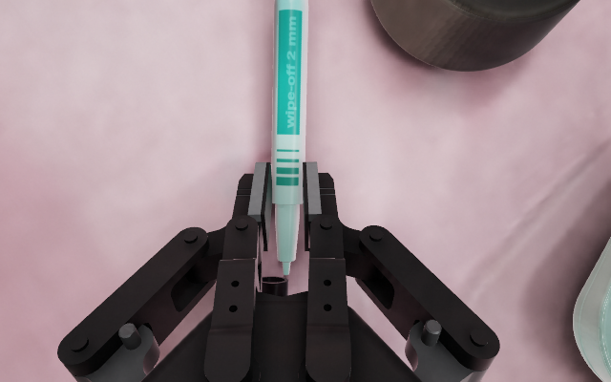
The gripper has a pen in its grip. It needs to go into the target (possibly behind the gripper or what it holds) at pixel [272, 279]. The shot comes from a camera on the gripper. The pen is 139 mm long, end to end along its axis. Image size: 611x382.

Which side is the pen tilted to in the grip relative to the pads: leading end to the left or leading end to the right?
Left

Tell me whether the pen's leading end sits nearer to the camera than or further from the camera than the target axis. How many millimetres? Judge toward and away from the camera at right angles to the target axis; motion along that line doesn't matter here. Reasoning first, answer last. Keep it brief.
Leading end at (286, 274), target at (272, 279)
Gap along the axis ≈ 1.5 mm
Pushed straight in, it lands at (286, 277)
Its miss has a component of 2.1 px further from the camera
Scale that way ≈ 0.45 px/mm
Offset = 2.1 / 0.45 = 4.7 mm
So: Further, 4.7 mm

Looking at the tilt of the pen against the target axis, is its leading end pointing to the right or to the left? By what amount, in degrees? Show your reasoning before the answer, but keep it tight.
Leading end at (286, 274)
50 mm back along its center line: (288, 176)
If it were straight, that would be at (289, 175)
The difference has a component of 1.3 px to the left
At about 2.01 px/mm, that's 1.3 / 2.01 = 0.6 mm
Its back end leans asin(0.6 / 50) = 1° that way, so its leading end points to the right
So: Right, 1°

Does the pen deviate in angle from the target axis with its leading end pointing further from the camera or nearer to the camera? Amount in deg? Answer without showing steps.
Further, 6°
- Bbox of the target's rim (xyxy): [259, 276, 284, 282]
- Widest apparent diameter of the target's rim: 25 px
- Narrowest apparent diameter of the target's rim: 6 px
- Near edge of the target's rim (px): (272, 282)
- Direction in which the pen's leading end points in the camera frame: [-0.02, 0.99, 0.11]
